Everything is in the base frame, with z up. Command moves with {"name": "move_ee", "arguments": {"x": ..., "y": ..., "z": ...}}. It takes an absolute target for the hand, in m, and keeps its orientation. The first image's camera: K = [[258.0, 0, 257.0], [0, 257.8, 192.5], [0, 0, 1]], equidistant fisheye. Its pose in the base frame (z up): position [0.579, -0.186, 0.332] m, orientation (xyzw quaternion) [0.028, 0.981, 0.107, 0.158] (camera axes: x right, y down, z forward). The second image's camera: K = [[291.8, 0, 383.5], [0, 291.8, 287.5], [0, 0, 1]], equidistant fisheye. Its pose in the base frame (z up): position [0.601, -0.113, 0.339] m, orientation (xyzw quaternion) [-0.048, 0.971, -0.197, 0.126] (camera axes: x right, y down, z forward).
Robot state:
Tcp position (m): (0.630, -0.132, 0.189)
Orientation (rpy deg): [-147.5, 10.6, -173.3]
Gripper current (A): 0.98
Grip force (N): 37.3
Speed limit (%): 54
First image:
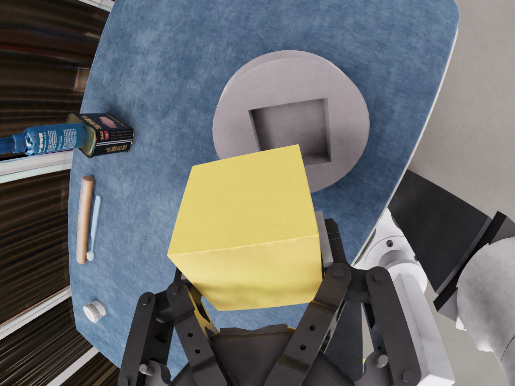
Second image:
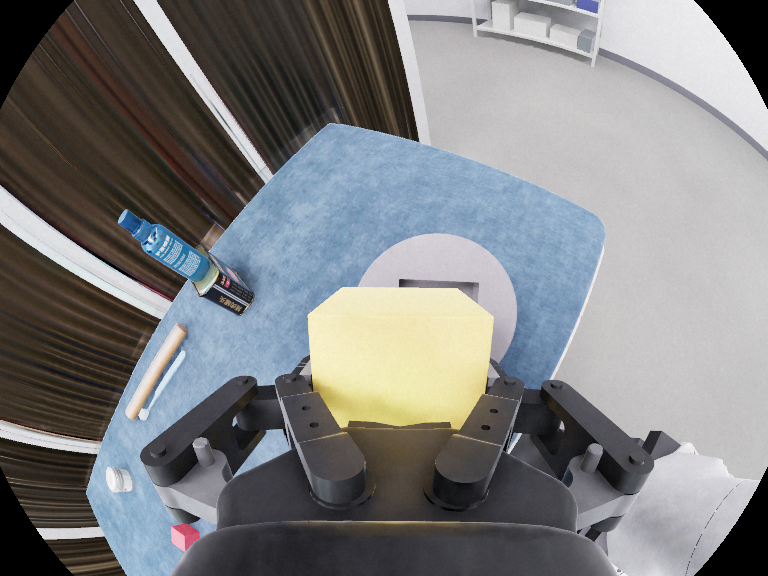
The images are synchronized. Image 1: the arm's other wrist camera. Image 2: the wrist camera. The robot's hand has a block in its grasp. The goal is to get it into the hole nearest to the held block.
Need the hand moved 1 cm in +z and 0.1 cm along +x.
{"name": "move_ee", "arguments": {"x": 0.631, "y": -0.132, "z": 0.199}}

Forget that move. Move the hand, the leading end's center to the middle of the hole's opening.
{"name": "move_ee", "arguments": {"x": 0.614, "y": -0.170, "z": 0.117}}

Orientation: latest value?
[-147.5, 10.6, -173.3]
